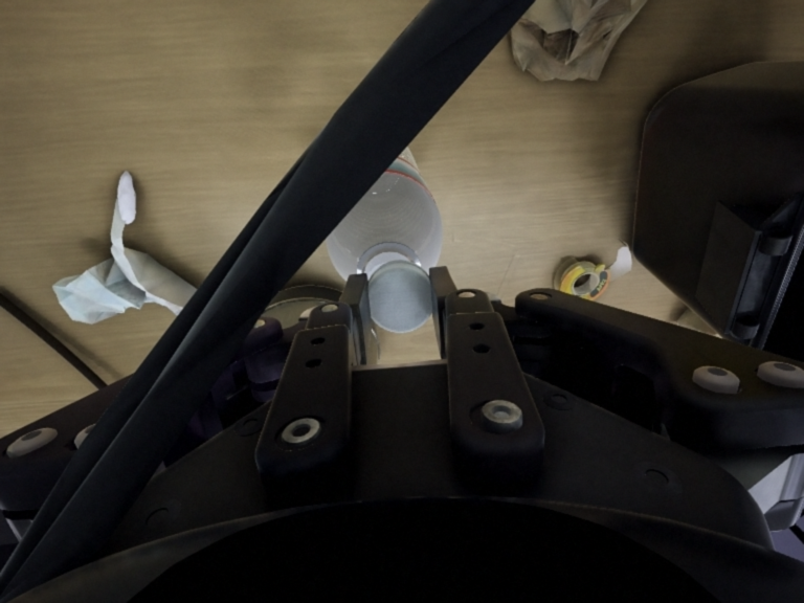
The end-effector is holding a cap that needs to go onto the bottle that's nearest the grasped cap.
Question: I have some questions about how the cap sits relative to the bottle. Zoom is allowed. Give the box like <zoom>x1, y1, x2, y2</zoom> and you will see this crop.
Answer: <zoom>340, 230, 470, 360</zoom>
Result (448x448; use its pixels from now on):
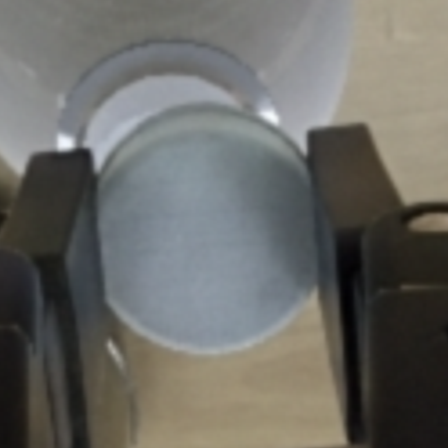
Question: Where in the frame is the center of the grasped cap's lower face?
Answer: (206, 215)
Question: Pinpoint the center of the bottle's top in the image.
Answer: (174, 188)
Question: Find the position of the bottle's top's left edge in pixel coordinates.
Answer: (84, 201)
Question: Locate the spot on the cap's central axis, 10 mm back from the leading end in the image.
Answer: (207, 243)
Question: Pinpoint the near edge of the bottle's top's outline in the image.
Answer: (162, 109)
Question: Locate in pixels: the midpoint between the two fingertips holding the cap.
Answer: (207, 227)
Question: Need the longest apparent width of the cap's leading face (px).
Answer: 233
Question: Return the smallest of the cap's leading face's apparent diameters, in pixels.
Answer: 220
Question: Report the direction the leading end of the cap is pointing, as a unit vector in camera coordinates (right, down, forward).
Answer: [-0.02, -0.34, 0.94]
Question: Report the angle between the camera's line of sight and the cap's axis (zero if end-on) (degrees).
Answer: 18
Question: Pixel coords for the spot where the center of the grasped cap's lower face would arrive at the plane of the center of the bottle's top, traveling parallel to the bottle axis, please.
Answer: (202, 192)
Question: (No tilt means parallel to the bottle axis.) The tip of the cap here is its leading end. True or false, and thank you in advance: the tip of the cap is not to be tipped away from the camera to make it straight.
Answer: True
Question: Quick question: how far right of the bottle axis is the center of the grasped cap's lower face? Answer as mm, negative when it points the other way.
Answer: 3.4
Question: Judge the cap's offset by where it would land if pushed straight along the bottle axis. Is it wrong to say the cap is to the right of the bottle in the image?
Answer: No
